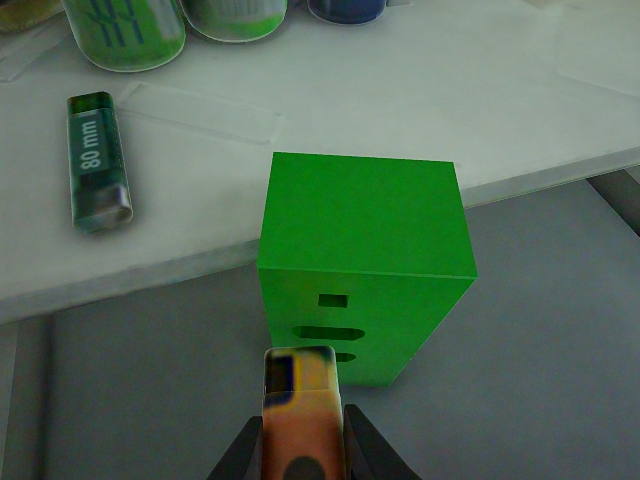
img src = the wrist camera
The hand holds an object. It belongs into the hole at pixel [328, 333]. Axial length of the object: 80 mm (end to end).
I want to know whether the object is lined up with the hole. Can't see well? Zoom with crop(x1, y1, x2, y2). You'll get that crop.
crop(200, 260, 420, 480)
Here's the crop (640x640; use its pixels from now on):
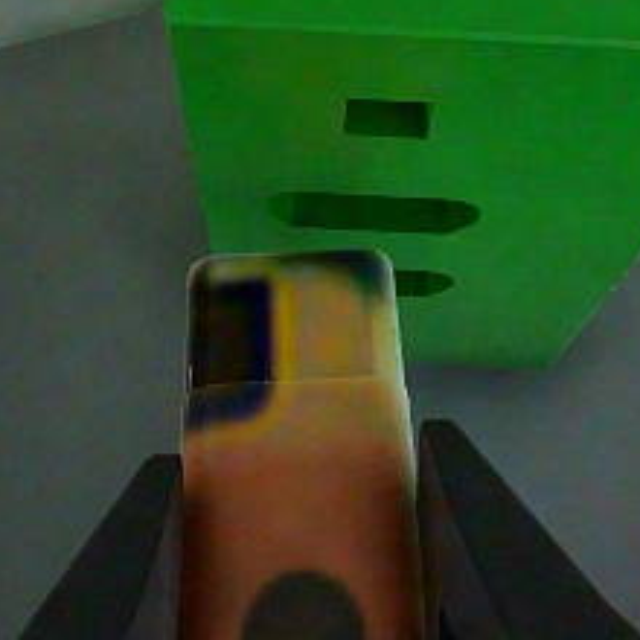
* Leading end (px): [290, 267]
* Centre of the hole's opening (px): [372, 214]
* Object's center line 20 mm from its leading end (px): [297, 456]
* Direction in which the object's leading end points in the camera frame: [-0.07, -0.72, 0.69]
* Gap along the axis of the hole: 7 mm
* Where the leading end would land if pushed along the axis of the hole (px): [295, 204]
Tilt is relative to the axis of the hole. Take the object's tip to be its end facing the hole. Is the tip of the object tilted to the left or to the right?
The tip is tilted to the left.
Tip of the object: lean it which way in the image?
Right
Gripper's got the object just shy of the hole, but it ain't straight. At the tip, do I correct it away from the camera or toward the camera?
Toward
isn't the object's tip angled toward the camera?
no
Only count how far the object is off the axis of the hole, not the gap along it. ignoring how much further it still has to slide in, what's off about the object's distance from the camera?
it's too close
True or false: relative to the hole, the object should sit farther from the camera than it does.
True
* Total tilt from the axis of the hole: 11.7°
